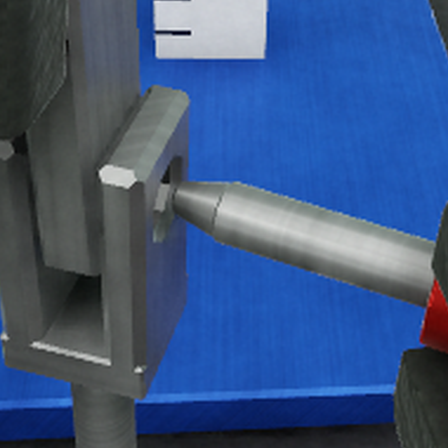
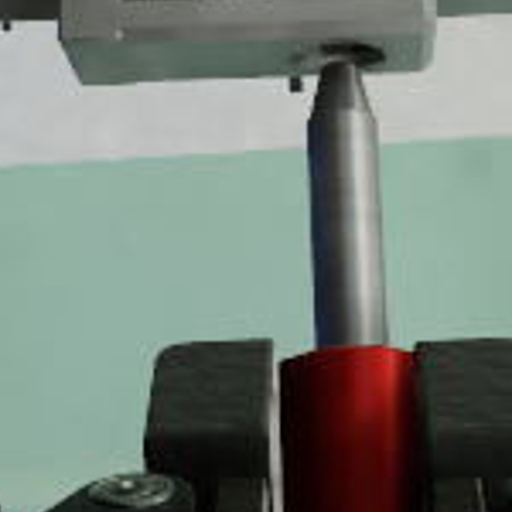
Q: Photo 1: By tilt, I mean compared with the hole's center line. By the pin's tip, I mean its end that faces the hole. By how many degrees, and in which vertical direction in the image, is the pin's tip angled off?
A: 4° up

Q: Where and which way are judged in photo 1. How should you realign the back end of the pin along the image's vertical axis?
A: Tilt it up

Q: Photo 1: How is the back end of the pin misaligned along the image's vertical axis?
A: Tilted down

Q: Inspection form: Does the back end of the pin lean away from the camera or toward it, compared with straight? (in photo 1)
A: The back end leans 5° toward the camera.

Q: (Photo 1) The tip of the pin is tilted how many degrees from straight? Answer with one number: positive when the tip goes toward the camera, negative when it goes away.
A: -5°

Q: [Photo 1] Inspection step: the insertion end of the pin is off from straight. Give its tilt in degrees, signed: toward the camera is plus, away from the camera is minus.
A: -5°
